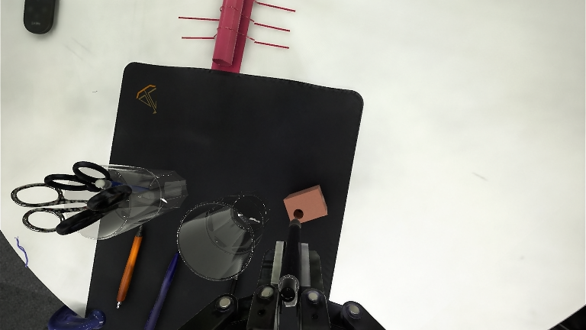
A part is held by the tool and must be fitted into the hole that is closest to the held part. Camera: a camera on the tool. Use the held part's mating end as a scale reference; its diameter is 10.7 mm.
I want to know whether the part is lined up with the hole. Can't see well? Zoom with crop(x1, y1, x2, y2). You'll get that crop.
crop(230, 150, 330, 250)
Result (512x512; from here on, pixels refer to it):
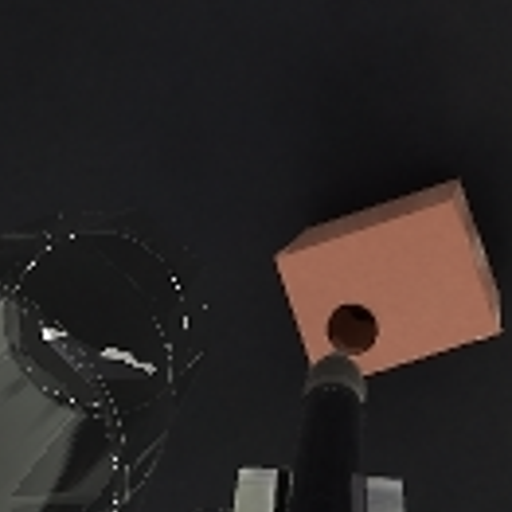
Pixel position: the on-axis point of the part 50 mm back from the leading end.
(329, 438)
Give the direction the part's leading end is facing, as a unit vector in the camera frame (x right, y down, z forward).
[0.04, -0.02, 1.00]
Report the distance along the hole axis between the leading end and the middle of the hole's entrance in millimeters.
Unclear when looking along the axis: roughly 42 to 72 mm. A side view would help.
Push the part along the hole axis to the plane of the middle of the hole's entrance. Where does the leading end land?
(362, 312)
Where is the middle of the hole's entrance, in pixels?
(352, 329)
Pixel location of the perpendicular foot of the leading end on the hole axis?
(326, 378)
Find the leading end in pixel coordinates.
(338, 357)
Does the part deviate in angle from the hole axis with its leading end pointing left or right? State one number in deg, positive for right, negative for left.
-5
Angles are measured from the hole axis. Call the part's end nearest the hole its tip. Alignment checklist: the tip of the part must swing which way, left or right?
right
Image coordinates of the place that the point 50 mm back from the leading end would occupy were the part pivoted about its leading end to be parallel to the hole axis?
(299, 432)
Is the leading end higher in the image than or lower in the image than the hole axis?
Higher
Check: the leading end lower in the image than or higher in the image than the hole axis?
Higher
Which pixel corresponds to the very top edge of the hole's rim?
(352, 303)
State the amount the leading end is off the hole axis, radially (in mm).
4.7 mm
